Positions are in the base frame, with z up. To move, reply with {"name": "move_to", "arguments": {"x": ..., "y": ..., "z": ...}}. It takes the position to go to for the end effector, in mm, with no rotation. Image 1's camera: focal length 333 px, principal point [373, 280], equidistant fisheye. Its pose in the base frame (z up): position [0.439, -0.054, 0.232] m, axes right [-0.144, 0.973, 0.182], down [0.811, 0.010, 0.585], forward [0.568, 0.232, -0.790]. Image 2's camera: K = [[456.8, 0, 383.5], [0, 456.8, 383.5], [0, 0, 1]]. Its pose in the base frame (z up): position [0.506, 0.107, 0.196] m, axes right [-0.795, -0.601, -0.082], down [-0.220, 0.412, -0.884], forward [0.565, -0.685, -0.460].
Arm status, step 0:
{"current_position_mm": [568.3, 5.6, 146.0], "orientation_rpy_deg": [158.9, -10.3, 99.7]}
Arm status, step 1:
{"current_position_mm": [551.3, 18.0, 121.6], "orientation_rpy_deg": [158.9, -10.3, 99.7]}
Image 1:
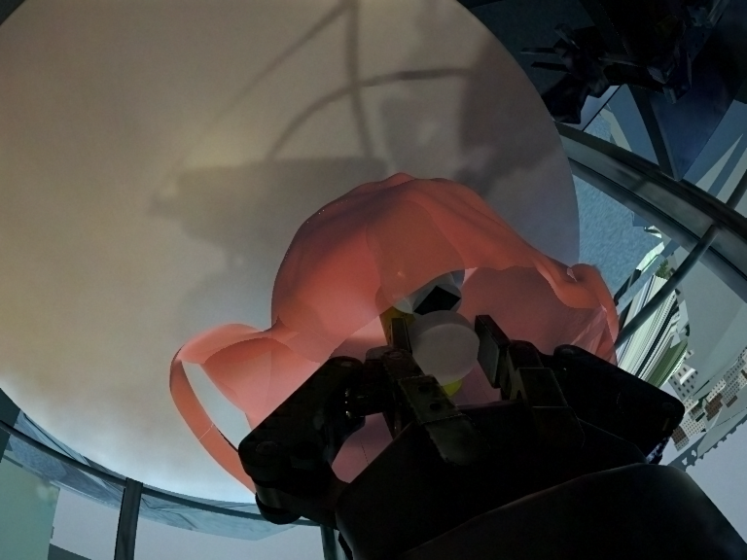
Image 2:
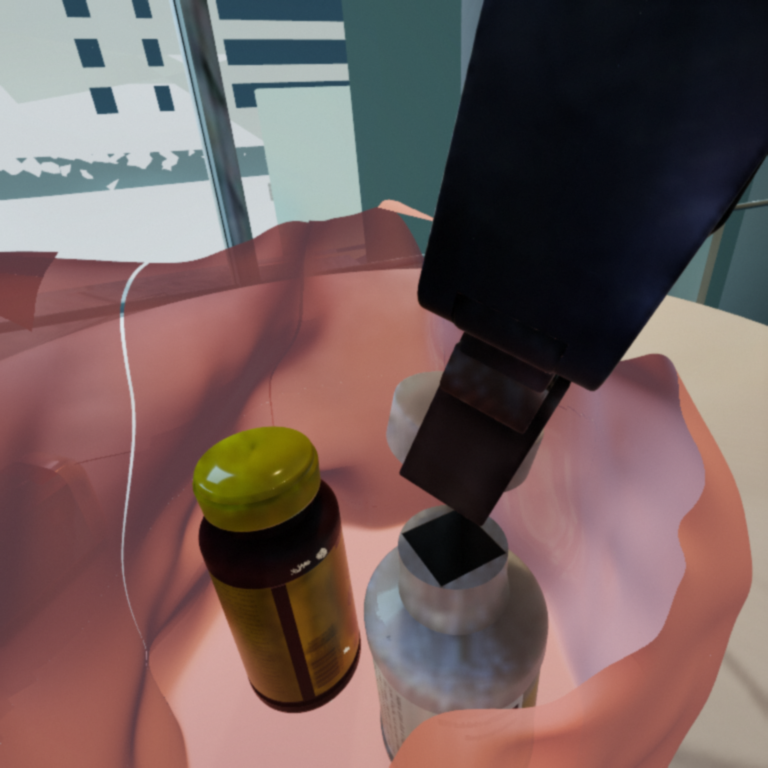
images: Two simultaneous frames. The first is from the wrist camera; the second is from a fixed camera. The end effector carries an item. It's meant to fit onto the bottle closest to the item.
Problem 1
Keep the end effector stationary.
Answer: {"name": "move_to", "arguments": {"x": 551.3, "y": 18.0, "z": 121.6}}
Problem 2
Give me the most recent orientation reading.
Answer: [158.9, -10.3, 99.7]
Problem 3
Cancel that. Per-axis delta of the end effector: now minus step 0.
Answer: [-17.0, 12.4, -24.4]
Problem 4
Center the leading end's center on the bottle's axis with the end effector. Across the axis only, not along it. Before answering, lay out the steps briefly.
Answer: Now at [551.3, 18.0, 121.6]
Move by [-2.8, 8.5, 0.0]
x: 551.3 - 2.8 = 548.5
y: 18.0 + 8.5 = 26.5
z: 121.6 + 0.0 = 121.6
Answer: {"name": "move_to", "arguments": {"x": 548.5, "y": 26.5, "z": 121.6}}
